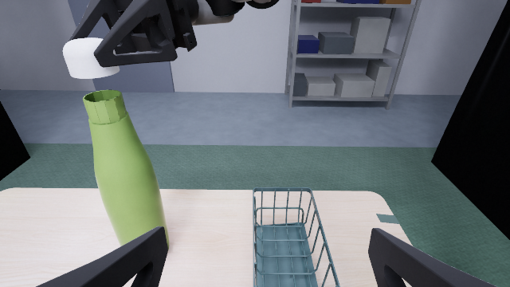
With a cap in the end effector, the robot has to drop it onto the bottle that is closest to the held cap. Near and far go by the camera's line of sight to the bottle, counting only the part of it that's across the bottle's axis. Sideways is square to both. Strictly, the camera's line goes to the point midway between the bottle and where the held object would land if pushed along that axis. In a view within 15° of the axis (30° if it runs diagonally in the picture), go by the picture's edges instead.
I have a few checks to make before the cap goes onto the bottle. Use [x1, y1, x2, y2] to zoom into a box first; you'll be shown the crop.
[20, 20, 150, 150]
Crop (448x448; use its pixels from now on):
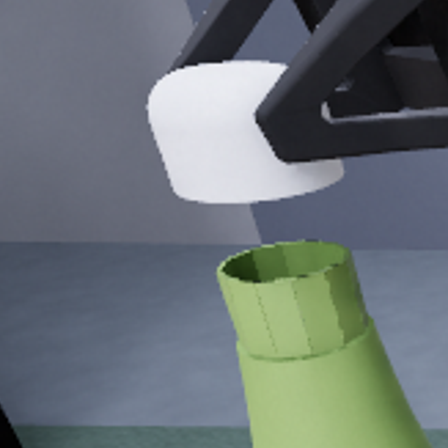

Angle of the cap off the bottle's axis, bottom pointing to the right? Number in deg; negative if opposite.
0

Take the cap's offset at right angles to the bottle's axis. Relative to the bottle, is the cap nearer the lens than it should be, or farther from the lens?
Nearer

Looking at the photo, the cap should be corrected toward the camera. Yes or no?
No

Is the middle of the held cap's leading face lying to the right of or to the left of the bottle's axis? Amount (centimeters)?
Right, 0.03 cm

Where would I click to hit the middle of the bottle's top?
(285, 260)

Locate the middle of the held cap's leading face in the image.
(262, 180)

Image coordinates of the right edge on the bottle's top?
(350, 250)

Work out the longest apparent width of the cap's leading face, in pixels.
170 px

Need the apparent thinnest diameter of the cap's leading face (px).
37 px

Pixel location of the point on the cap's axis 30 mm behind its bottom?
(229, 70)

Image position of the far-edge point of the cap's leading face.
(257, 163)

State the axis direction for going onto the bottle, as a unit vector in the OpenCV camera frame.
[-0.01, 0.86, 0.51]

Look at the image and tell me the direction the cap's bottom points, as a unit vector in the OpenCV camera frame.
[-0.01, 0.86, 0.51]

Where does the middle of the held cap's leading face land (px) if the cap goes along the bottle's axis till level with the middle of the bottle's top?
(289, 269)
